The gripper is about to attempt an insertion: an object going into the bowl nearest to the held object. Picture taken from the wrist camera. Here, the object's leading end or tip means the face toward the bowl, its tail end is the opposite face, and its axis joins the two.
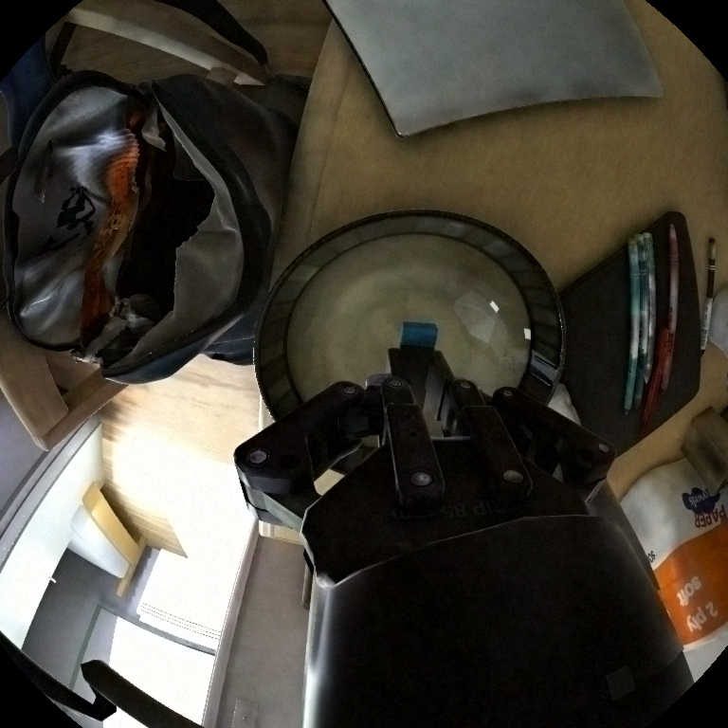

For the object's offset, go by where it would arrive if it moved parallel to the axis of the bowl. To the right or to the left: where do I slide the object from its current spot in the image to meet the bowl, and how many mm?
To the right, 2.7 mm
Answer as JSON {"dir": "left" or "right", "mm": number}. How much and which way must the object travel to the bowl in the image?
{"dir": "right", "mm": 2.7}
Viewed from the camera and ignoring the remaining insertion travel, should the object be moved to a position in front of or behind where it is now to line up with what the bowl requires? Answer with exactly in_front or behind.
behind
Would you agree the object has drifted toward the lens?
Yes
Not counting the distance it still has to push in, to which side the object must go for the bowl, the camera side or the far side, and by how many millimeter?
To the far side, 8.5 mm.
